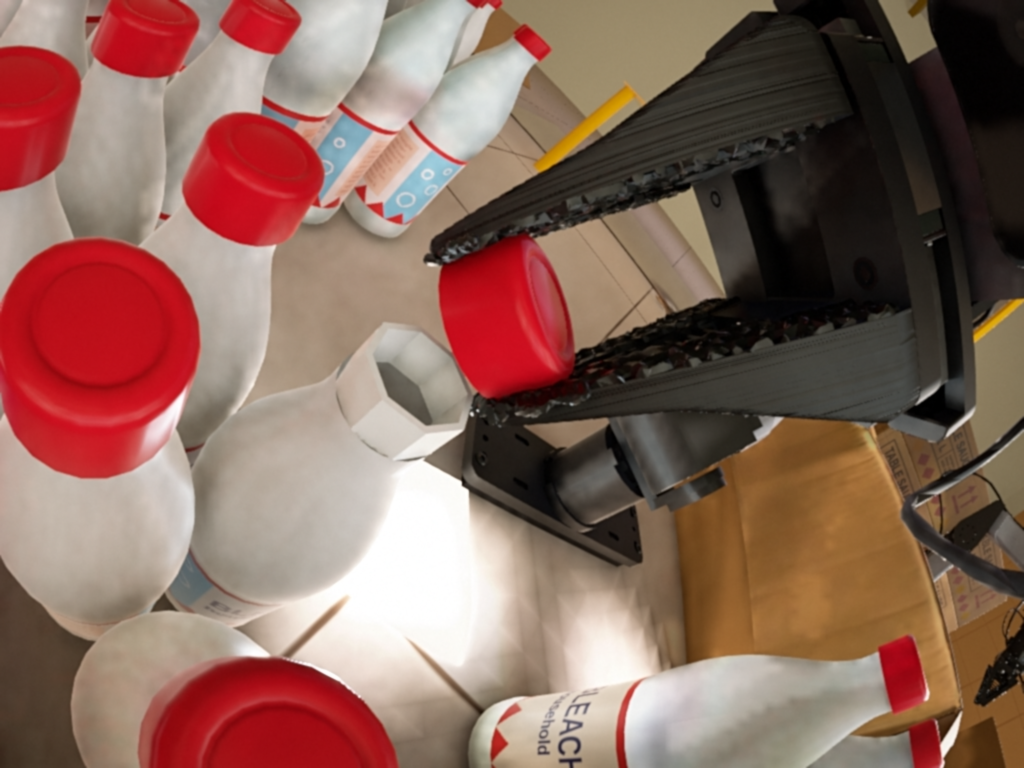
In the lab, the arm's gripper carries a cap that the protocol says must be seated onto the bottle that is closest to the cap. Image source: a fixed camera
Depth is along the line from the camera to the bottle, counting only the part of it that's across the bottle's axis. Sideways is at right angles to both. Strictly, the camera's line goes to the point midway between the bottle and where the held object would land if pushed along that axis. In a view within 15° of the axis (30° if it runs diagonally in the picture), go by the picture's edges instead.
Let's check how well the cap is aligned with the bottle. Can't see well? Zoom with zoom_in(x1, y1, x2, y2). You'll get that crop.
zoom_in(320, 200, 630, 510)
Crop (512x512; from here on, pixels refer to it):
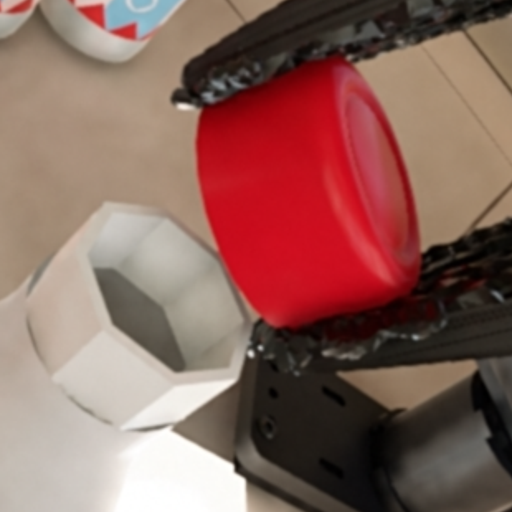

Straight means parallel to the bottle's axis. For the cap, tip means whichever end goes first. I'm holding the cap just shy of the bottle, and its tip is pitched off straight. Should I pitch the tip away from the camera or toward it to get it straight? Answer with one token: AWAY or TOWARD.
AWAY

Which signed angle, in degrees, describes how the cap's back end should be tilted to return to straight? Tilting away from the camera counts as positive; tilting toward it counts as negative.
-5°

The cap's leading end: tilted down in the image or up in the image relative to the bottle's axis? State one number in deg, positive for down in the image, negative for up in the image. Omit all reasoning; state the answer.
-21

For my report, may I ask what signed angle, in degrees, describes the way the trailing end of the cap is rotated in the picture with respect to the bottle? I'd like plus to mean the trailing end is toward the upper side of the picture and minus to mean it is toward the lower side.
-21°

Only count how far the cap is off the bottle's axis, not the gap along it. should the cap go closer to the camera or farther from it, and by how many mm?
closer to the camera, 12.5 mm

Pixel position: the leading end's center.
(264, 207)

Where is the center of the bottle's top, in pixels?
(170, 289)

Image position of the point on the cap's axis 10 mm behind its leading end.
(343, 182)

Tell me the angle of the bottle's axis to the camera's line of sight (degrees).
52

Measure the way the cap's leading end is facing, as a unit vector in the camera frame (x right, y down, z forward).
[-0.90, 0.24, 0.36]

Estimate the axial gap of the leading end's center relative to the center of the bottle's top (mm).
8.5

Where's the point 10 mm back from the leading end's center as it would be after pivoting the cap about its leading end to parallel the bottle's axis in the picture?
(325, 156)

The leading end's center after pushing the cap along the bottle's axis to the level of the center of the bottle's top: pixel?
(217, 247)

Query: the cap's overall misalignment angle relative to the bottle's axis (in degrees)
21
